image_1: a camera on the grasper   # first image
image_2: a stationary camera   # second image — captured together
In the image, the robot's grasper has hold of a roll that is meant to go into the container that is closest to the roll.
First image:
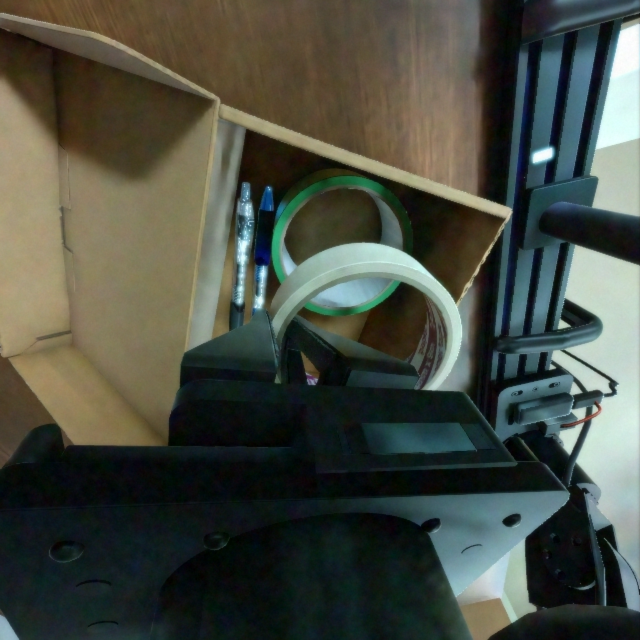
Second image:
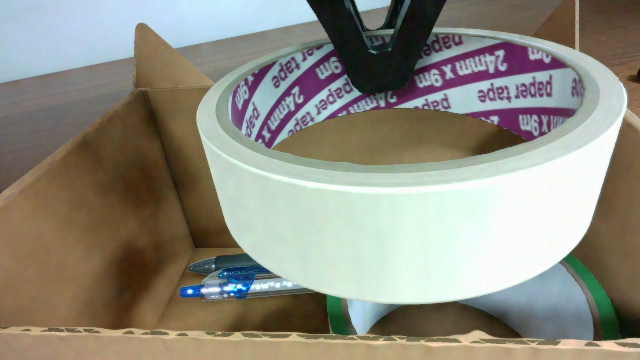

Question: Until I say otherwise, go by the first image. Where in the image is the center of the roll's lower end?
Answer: (354, 327)
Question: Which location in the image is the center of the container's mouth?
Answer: (314, 346)
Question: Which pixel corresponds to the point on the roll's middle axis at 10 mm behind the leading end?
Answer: (358, 338)
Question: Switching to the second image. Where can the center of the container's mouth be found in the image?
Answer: (326, 156)
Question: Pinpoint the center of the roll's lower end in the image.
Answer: (393, 169)
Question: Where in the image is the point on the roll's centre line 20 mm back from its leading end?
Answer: (392, 97)
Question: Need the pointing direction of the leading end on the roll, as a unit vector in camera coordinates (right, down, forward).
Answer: [0.11, 0.83, 0.54]
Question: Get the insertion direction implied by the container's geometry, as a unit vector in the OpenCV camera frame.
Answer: [0.09, 0.83, 0.55]
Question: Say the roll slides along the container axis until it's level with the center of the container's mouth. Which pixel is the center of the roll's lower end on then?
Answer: (393, 184)
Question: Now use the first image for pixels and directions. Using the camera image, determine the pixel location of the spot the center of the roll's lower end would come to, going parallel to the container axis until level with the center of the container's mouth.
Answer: (352, 323)
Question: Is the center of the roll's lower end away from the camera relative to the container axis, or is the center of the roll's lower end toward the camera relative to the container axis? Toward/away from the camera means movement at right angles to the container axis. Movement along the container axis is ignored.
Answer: Toward
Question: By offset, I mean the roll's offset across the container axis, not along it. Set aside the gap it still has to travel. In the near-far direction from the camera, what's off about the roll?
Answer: It's too near the camera.
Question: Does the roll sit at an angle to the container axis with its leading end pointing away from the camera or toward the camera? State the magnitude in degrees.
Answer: Toward, 1 degree
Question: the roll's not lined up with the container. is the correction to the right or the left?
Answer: to the left
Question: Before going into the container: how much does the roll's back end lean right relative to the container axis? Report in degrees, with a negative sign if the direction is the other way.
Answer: -1
